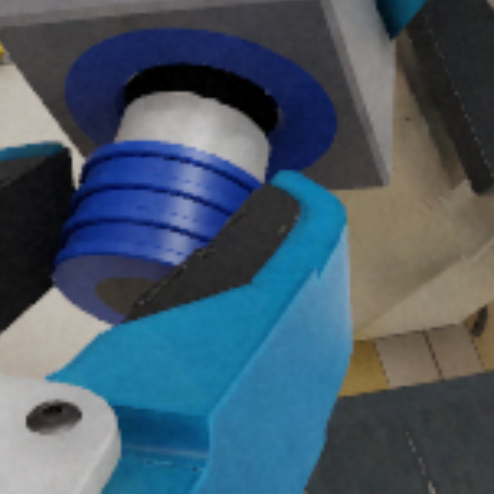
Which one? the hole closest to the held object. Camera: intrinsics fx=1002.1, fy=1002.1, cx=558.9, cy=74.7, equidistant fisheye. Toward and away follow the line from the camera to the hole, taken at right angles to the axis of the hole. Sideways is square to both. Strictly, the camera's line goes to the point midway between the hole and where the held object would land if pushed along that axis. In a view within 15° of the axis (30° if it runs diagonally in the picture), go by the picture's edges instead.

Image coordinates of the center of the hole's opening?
(198, 115)
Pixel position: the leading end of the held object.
(196, 133)
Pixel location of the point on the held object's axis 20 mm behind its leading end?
(175, 217)
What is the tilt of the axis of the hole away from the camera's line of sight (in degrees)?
57 deg
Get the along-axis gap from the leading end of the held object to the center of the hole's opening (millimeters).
2.1 mm
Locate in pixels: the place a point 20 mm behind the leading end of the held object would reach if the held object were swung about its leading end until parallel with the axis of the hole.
(184, 218)
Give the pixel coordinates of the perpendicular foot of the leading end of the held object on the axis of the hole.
(197, 124)
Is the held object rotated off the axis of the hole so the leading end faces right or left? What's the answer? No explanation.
Right
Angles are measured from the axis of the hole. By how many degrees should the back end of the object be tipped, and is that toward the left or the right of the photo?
5°, toward the right.
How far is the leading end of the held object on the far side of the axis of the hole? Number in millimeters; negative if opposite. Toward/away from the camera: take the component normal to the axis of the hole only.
3.9
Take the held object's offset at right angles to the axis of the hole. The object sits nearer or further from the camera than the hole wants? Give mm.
Further, 3.9 mm.
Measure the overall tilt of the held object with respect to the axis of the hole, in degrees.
5 deg
